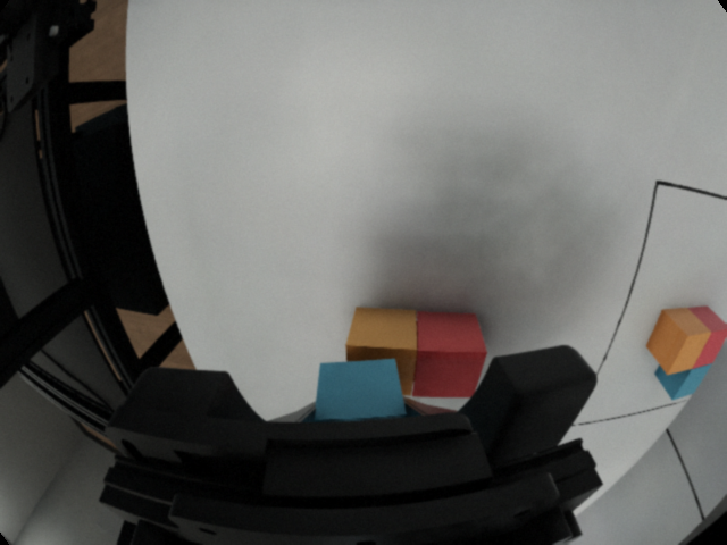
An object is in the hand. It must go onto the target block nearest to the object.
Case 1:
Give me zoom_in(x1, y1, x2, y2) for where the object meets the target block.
zoom_in(260, 280, 470, 490)
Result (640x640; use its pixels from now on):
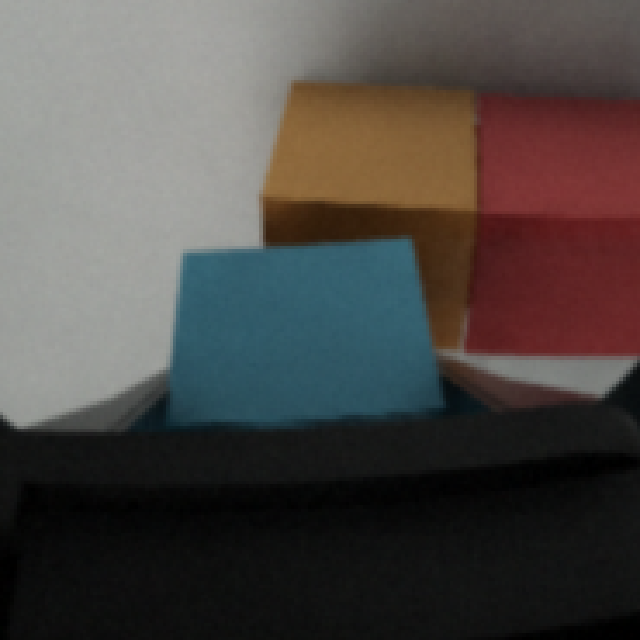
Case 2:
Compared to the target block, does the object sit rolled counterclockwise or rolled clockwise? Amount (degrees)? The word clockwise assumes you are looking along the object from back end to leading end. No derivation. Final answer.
Counterclockwise, 2°
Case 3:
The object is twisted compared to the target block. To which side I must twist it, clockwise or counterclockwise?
Clockwise
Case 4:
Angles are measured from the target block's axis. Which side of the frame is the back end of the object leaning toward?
Right
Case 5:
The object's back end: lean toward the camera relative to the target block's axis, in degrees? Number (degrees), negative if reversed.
5
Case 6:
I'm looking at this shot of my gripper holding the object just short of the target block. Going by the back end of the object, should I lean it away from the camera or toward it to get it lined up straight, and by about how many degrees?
Away from the camera, 5°
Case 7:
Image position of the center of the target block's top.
(366, 281)
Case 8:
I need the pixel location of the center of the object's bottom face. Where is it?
(303, 326)
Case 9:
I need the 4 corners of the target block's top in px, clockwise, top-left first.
(258, 195), (479, 209), (460, 353), (268, 339)
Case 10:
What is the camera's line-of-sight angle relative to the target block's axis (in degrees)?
45°
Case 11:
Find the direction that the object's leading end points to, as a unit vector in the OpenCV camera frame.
[-0.04, -0.39, 0.92]
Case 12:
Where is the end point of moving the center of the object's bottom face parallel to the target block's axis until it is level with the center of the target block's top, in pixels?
(312, 277)
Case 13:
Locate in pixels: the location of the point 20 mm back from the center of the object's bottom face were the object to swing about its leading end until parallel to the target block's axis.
(287, 410)
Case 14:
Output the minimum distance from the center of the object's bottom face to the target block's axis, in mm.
10 mm
